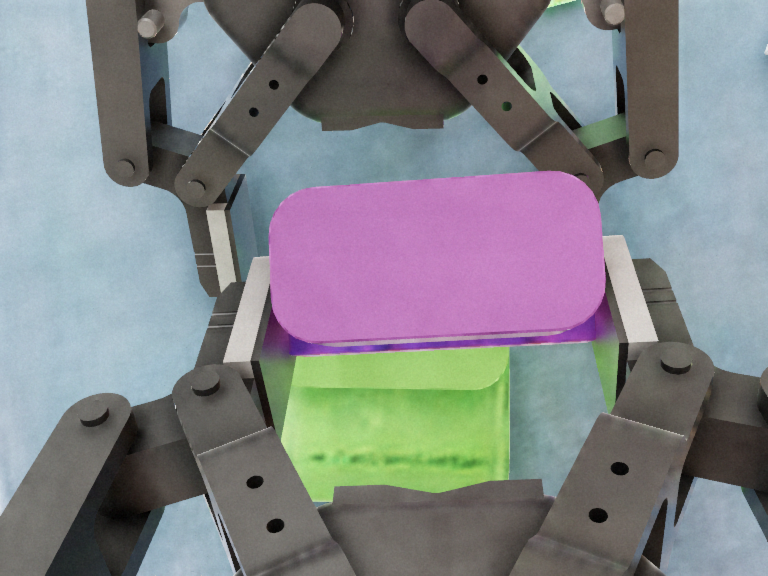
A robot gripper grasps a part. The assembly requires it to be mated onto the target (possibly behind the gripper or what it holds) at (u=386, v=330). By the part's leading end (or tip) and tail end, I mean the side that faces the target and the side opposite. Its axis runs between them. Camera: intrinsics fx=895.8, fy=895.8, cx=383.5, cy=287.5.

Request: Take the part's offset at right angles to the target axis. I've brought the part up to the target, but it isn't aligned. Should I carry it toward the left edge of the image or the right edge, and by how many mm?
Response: The left edge, 14 mm
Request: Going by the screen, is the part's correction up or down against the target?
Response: The correction is down on the screen.
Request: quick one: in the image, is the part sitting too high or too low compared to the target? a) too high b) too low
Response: a
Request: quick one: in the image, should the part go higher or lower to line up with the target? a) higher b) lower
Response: b
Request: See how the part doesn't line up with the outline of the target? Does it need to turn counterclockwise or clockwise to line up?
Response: clockwise
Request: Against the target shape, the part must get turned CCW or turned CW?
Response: CW
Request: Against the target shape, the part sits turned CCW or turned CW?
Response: CCW
